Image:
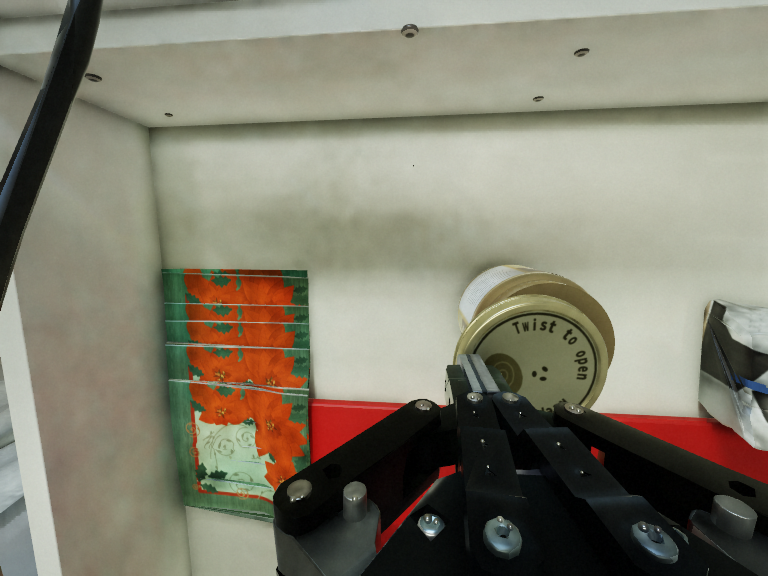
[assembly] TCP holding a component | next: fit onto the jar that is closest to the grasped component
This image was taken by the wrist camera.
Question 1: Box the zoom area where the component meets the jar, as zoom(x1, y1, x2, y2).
zoom(350, 90, 720, 460)
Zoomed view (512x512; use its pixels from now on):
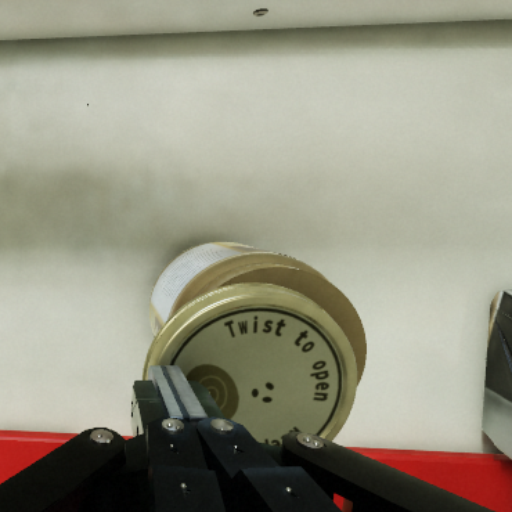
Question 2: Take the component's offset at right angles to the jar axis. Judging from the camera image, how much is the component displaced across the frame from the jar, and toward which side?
12.9 mm toward the left
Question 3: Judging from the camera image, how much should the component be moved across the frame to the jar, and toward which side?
12.9 mm toward the right
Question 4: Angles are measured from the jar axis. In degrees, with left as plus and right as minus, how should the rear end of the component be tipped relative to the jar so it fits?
+3°
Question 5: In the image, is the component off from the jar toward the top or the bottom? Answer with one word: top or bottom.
bottom
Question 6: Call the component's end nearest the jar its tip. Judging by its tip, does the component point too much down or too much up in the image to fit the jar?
up
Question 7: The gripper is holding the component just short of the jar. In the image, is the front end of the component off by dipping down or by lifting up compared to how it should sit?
up
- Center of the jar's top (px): (273, 354)
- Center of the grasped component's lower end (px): (243, 379)
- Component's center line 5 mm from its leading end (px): (248, 386)
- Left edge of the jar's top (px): (182, 351)
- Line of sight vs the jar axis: 26°
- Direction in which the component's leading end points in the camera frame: [0.04, -0.23, 0.97]
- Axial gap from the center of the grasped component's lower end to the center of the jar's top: 0.0080 m
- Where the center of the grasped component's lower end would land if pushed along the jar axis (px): (236, 372)
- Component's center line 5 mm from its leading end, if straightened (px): (247, 384)
